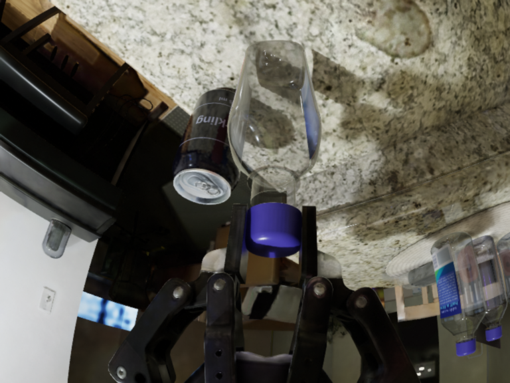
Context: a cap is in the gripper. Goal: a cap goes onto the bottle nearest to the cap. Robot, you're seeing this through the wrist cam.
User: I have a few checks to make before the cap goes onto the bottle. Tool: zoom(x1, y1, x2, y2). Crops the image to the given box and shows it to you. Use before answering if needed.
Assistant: zoom(220, 160, 330, 270)
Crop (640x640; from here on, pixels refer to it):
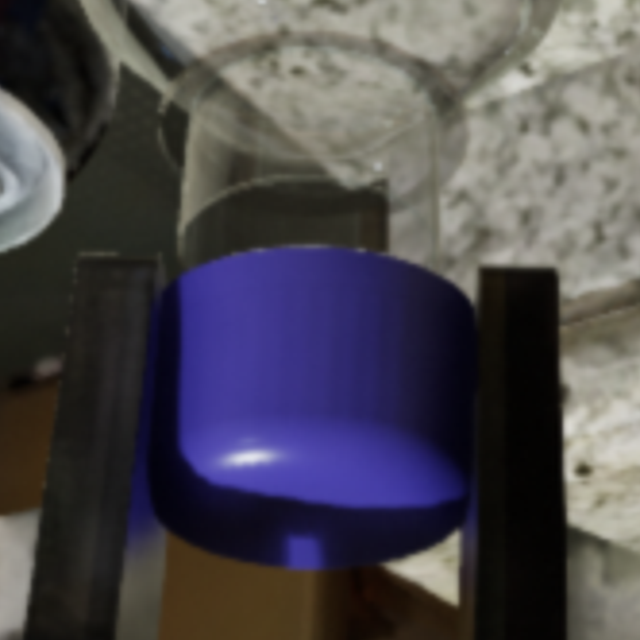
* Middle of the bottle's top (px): (309, 257)
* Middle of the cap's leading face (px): (314, 327)
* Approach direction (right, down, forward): [0.07, -0.83, 0.56]
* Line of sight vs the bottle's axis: 58.8 degrees
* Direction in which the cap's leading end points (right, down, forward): [0.06, -0.84, 0.55]
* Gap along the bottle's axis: 7 mm
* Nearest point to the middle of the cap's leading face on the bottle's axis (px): (307, 318)
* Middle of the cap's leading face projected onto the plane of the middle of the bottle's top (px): (316, 266)
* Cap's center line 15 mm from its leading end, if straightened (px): (308, 474)
